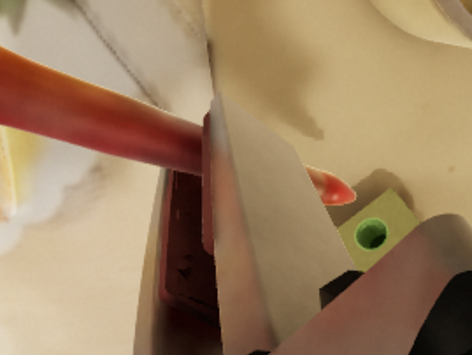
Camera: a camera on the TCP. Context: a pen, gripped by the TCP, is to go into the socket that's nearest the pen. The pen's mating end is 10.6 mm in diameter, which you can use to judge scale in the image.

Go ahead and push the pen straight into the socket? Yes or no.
No. Swing the pen's back end 7 degrees right and 16 degrees up in the image, pivoting on its leading end. Shift the pen 1.5 mm left and 3.1 mm down in the image. Then slide it straight in.
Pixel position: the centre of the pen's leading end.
(350, 196)
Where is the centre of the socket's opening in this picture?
(371, 234)
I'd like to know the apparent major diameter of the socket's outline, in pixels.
32 px
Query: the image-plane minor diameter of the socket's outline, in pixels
28 px
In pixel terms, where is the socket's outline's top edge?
(370, 219)
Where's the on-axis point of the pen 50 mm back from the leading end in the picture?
(271, 173)
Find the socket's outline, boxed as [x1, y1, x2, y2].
[356, 219, 386, 249]
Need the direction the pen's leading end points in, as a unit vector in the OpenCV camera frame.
[0.43, 0.19, 0.89]
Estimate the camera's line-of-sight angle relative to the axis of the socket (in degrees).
25 degrees
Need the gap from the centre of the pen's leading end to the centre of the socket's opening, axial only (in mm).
32.0 mm
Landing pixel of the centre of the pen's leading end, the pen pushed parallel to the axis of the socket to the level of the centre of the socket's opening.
(374, 226)
